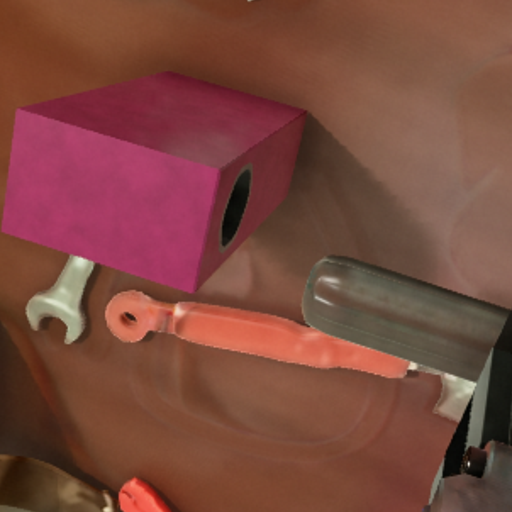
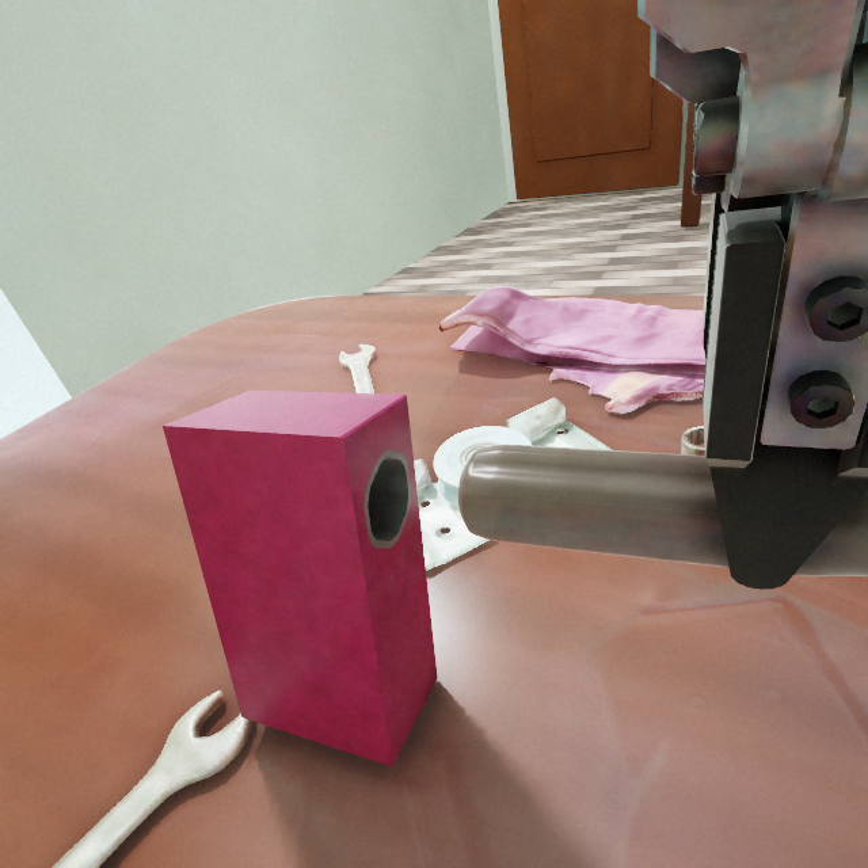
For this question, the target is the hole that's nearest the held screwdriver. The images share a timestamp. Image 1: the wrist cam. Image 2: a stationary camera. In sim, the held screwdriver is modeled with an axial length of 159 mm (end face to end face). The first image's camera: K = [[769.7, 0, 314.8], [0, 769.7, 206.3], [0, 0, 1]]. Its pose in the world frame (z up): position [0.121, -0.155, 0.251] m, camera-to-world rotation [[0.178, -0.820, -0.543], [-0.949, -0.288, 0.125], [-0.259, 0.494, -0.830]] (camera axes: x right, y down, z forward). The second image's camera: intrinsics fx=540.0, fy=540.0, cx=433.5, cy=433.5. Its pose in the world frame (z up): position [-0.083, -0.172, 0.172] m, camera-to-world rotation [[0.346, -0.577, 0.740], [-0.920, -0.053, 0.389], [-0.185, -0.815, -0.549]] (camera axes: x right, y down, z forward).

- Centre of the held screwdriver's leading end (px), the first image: (307, 285)
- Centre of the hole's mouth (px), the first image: (236, 207)
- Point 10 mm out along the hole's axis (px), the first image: (271, 218)
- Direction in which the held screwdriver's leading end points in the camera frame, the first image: [-0.95, -0.29, 0.14]
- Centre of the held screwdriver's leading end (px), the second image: (466, 490)
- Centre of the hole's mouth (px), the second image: (389, 499)
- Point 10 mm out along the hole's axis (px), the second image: (425, 503)
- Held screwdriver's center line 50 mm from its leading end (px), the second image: (733, 513)
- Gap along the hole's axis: 25 mm
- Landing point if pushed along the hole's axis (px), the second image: (363, 480)
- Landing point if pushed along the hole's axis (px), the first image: (215, 256)

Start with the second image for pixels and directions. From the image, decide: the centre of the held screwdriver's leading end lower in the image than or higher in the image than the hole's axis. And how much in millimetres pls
Higher, 4 mm

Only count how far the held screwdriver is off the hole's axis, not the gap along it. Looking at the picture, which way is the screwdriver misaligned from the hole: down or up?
Up

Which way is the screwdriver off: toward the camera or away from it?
Toward the camera, 14 mm.

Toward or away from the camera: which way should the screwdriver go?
Away from the camera

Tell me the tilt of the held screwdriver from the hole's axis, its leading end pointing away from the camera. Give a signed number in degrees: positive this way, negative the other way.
1

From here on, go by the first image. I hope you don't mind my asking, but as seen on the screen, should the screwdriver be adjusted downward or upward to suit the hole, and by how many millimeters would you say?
Upward, 14 mm

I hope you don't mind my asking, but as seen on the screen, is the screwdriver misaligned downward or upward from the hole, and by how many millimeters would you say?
Downward, 14 mm

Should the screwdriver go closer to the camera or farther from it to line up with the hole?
Farther

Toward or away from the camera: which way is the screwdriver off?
Toward the camera
